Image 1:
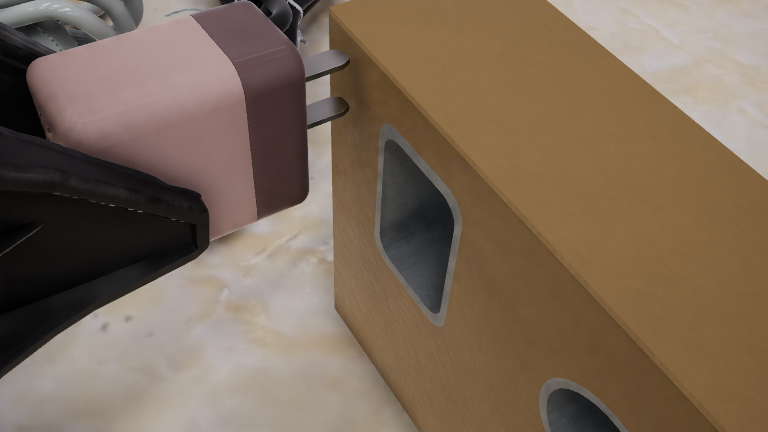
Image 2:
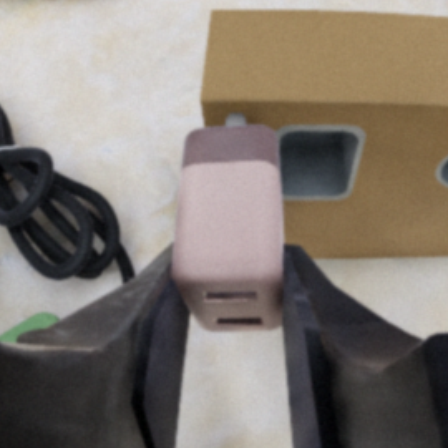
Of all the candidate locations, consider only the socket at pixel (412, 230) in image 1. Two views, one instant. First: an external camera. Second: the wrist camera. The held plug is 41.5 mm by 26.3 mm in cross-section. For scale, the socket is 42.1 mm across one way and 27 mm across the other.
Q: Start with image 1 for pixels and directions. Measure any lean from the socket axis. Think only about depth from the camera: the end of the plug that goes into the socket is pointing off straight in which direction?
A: Away from the camera
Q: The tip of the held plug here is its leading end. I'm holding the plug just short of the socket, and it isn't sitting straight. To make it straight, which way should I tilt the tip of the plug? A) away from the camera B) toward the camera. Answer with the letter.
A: B
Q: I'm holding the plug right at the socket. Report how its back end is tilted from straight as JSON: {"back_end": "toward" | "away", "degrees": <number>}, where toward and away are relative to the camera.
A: {"back_end": "toward", "degrees": 2.8}
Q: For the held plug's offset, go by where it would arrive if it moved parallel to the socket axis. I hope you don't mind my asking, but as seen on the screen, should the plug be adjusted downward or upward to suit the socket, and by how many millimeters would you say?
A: Downward, 37 mm
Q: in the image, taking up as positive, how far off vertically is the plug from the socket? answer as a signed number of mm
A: +37 mm
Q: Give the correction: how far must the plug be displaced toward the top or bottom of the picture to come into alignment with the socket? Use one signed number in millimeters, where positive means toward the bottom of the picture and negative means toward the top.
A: +37 mm
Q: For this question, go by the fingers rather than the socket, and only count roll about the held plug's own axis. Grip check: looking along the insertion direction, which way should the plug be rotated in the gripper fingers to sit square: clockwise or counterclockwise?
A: Clockwise
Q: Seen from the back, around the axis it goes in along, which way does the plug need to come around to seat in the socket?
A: Clockwise
